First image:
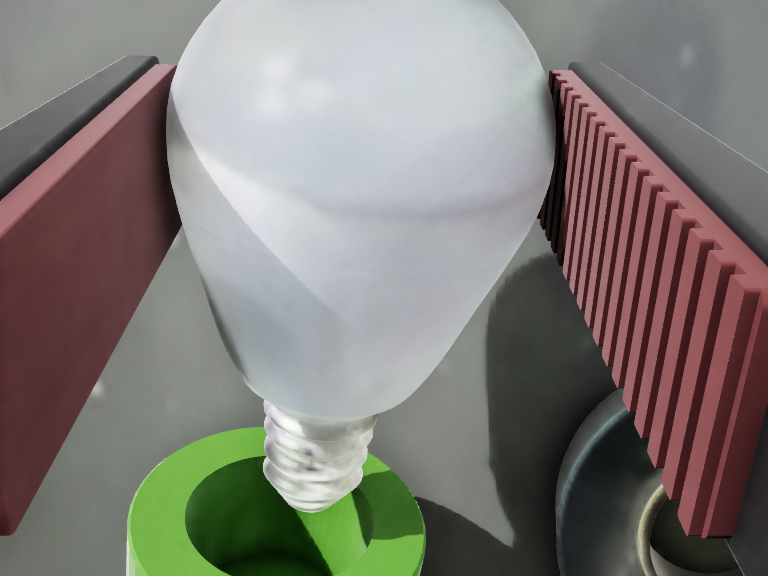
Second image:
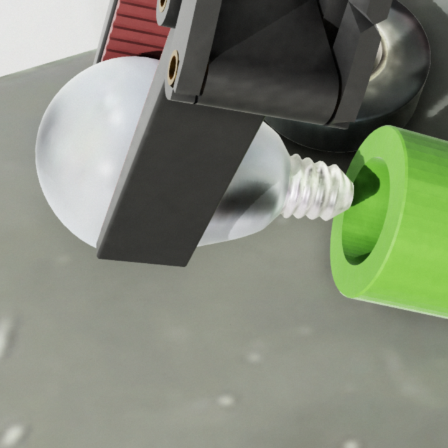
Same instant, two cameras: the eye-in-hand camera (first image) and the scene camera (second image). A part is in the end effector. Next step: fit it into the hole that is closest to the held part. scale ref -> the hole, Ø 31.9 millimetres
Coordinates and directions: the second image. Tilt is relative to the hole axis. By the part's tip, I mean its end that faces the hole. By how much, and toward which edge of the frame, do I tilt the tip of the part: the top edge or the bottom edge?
4° toward the bottom edge
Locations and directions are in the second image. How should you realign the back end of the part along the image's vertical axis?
Tilt it up
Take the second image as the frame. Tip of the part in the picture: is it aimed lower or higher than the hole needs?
higher
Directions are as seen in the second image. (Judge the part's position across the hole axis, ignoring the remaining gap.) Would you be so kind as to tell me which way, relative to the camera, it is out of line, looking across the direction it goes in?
Away from the camera
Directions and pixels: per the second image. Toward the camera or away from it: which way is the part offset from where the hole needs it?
Away
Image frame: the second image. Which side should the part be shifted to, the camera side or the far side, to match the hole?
The camera side, 2.9 mm.
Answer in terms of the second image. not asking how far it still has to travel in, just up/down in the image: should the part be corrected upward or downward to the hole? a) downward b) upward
a
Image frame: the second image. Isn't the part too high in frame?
Yes
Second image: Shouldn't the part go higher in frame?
No
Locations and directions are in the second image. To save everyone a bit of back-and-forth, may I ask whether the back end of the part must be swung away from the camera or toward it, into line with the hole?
Toward
